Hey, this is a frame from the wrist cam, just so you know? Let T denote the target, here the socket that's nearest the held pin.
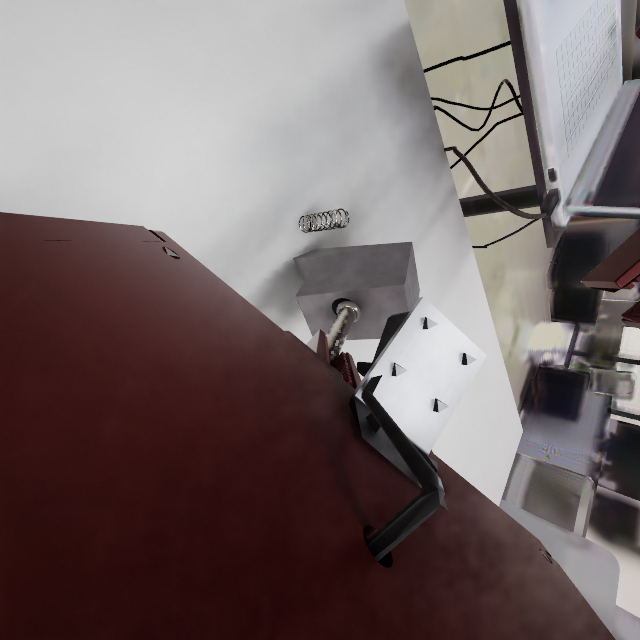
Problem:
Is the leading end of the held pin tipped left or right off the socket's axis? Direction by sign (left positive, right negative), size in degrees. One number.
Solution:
-4

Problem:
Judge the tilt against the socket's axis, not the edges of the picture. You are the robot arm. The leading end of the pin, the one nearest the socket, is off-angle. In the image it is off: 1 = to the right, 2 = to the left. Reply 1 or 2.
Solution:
1

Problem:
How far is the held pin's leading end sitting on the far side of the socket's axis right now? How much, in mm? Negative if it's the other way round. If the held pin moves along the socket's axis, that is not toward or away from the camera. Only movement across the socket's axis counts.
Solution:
-2.5

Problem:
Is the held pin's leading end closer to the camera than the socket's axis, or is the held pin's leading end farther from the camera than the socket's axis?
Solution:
closer
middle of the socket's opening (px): [344, 308]
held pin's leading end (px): [349, 310]
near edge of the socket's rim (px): [347, 299]
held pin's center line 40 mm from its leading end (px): [330, 349]
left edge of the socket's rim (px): [332, 304]
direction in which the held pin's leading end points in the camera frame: [0.35, -0.60, 0.72]
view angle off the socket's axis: 39 degrees
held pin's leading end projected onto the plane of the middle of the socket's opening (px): [350, 308]
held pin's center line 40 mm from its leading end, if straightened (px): [334, 351]
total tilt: 4 degrees
